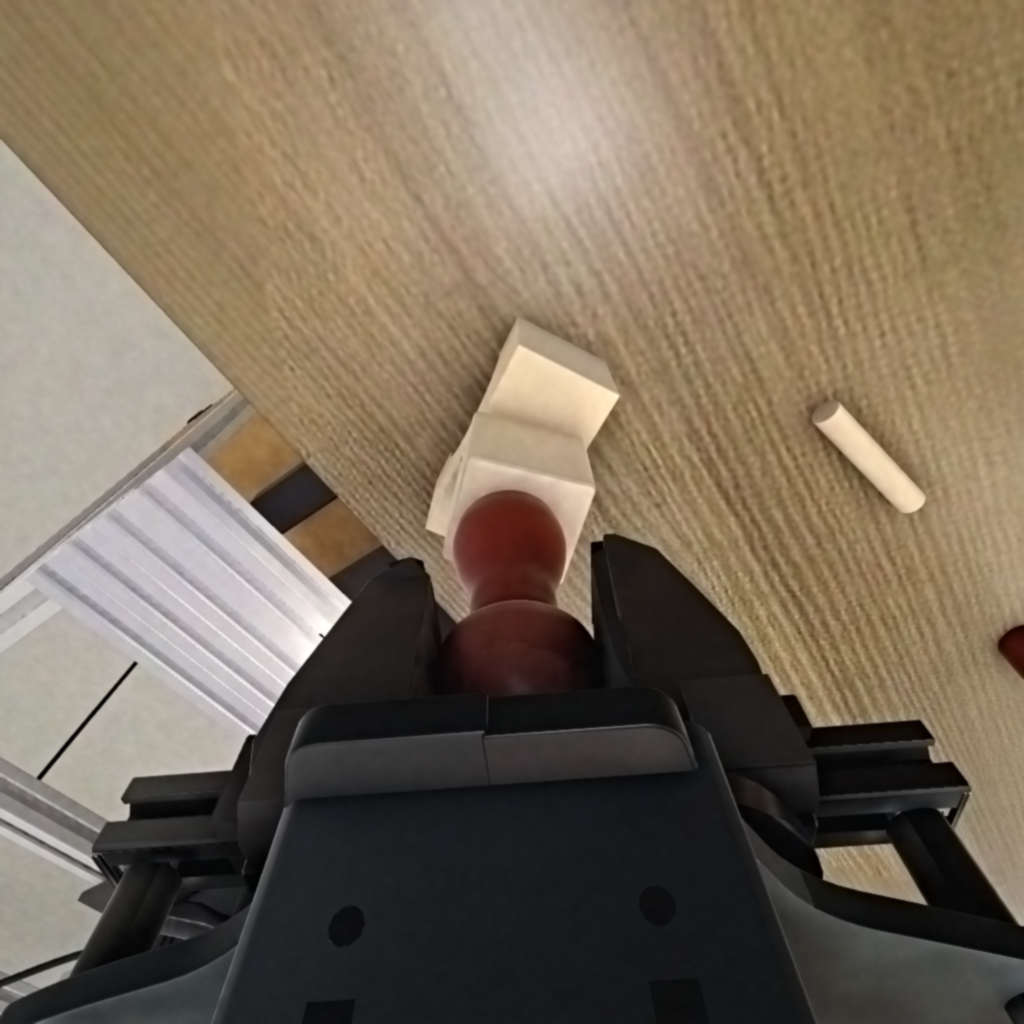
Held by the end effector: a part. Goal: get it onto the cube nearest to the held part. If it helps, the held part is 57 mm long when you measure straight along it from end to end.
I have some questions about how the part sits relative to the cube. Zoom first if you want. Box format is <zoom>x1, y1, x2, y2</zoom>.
<zoom>320, 400, 720, 800</zoom>
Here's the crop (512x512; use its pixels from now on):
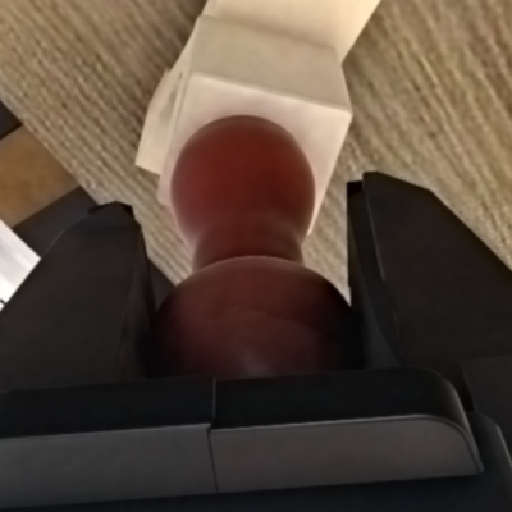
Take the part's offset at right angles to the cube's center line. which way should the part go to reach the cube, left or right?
right
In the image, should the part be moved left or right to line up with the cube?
Right
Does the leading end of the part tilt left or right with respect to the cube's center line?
Left
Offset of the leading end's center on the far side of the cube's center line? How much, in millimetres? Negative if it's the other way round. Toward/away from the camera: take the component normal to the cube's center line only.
1.0
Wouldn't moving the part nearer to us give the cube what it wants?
Yes
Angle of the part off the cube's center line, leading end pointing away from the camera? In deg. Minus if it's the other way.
3
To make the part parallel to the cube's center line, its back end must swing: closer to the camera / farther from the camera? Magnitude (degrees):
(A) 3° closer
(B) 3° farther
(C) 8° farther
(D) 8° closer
B
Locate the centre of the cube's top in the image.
x=253, y=161
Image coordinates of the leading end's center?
x=241, y=172
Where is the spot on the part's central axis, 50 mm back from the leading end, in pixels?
x=255, y=376
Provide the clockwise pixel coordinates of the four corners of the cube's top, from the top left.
x=189, y=71, x=359, y=113, x=309, y=240, x=154, y=205
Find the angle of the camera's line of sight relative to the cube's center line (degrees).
32°
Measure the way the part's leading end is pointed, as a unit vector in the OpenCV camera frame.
[-0.04, -0.46, 0.88]
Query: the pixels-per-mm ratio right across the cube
5.5
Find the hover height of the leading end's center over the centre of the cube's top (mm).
2.3 mm
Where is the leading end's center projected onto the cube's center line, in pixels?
x=253, y=168
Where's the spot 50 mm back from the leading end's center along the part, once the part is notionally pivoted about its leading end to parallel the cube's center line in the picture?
x=236, y=391
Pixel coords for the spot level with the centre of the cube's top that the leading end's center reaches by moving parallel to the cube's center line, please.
x=241, y=166
